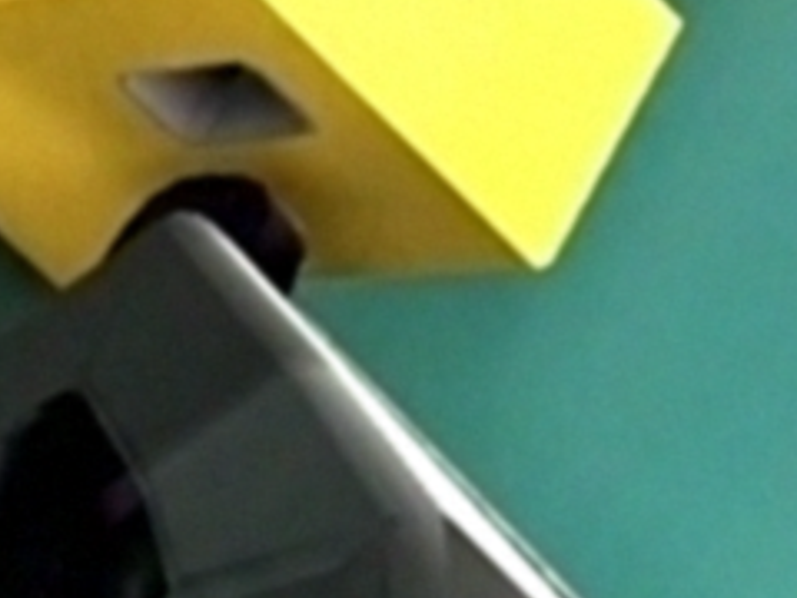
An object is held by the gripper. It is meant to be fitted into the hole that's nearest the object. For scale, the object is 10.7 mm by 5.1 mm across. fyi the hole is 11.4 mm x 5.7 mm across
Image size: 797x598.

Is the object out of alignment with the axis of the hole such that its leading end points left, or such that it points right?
right
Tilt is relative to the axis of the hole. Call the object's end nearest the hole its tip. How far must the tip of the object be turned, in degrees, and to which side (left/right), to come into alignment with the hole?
3 degrees, left
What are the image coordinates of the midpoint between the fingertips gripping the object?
(147,332)
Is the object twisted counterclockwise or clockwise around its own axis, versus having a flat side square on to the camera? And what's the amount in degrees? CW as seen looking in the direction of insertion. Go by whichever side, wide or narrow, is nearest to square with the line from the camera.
clockwise, 36 degrees
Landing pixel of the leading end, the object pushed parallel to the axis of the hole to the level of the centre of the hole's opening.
(261,176)
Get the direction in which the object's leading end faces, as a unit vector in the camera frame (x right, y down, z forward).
[0.53, -0.77, 0.37]
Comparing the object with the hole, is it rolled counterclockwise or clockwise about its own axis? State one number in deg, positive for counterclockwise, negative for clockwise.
-7
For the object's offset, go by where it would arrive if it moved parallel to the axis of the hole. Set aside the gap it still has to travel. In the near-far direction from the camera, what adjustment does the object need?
Move it nearer the camera.
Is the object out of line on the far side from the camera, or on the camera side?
On the far side from the camera, 4.9 mm.
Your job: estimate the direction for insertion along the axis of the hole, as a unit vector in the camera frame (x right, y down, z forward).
[0.48, -0.78, 0.40]
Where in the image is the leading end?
(251,192)
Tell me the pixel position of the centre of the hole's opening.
(216,104)
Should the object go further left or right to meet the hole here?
left
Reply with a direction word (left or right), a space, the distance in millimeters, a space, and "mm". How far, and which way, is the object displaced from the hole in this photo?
right 4.0 mm
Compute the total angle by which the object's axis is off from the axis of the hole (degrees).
3 degrees
